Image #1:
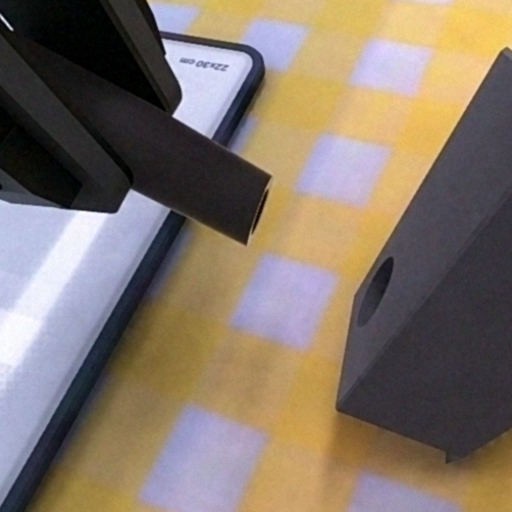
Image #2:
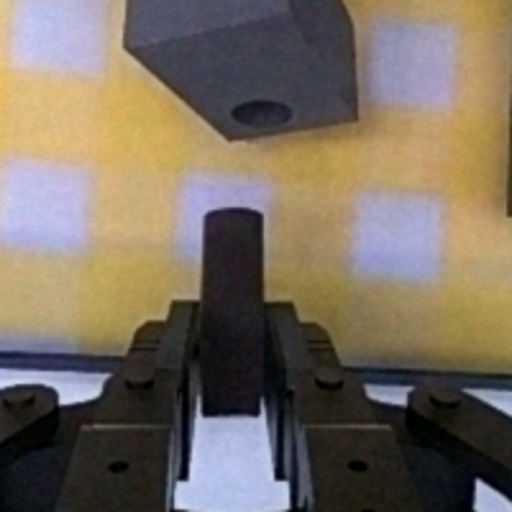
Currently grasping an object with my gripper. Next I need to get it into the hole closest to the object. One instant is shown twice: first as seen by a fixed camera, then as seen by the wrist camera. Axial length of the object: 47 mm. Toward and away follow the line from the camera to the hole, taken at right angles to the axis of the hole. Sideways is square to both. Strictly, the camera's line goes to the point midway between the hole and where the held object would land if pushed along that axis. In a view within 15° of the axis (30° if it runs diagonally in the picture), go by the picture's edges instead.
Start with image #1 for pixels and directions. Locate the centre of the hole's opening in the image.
[374, 292]
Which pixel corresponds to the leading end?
[261, 212]
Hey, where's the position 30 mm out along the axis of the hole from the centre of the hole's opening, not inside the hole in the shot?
[240, 229]
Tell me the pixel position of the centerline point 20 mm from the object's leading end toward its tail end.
[163, 160]
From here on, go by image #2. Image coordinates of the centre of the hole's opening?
[261, 114]
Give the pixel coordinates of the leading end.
[233, 216]
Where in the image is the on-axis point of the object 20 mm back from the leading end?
[232, 294]
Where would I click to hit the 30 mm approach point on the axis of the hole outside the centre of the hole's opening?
[260, 222]
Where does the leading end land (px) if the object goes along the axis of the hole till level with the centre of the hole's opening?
[235, 116]
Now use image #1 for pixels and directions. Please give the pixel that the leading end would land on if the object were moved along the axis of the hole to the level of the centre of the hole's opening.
[379, 269]
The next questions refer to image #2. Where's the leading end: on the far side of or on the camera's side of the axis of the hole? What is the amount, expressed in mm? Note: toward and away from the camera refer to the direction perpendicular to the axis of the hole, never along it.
1.5 mm to the far side
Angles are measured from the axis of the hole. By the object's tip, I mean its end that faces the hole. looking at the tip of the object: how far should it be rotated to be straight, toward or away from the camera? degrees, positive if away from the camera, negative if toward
-5°
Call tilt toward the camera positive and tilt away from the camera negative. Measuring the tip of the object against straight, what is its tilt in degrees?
-5°
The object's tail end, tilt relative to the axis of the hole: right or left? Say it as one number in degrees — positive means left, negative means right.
-1
